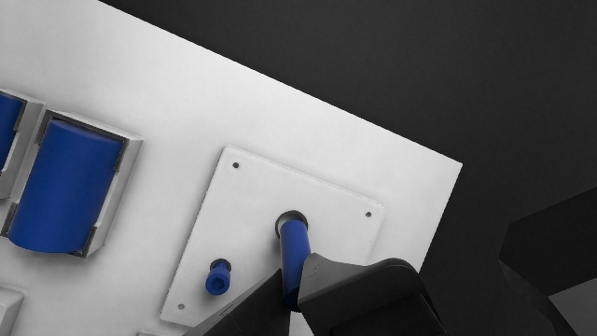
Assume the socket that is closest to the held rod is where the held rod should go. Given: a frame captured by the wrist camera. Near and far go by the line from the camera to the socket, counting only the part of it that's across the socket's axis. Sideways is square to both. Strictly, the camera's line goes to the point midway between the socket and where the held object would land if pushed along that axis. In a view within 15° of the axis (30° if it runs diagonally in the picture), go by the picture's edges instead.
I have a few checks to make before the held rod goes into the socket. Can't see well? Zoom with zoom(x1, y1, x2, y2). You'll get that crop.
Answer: zoom(220, 160, 350, 290)
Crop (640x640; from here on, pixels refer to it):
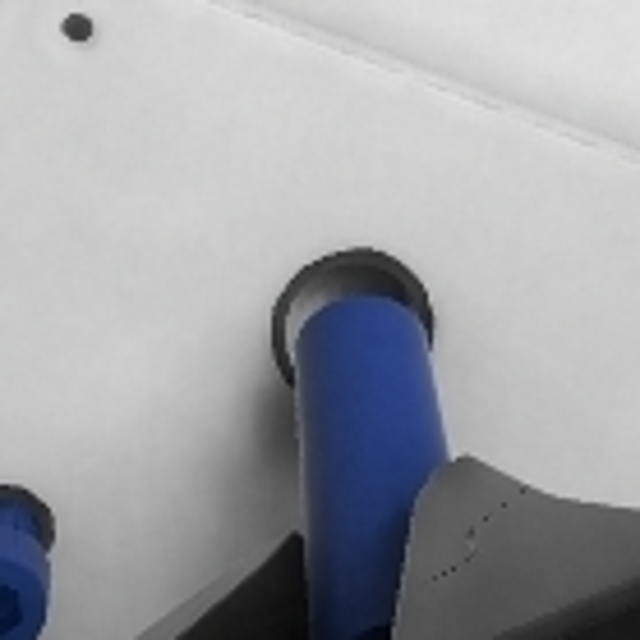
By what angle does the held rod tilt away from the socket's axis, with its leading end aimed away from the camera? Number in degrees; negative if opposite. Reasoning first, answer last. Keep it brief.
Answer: Leading end at (360, 347)
30 mm back along its center line: (383, 532)
If it were straight, that would be at (409, 441)
The difference has a component of 74.7 px away from the camera
At about 9.33 px/mm, that's 74.7 / 9.33 = 8.0 mm
Its tail end leans asin(8.0 / 30) = 15° that way, so its leading end points towards the camera
Answer: -15
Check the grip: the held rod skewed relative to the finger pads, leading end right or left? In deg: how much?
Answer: 0°
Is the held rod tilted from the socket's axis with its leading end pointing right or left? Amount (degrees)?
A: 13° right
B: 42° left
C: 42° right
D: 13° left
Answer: A
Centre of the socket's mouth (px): (353, 329)
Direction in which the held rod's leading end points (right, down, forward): [-0.10, -0.42, 0.90]
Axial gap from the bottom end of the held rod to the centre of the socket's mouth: 7.9 mm
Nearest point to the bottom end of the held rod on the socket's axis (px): (363, 348)
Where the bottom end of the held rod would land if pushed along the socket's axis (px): (350, 328)
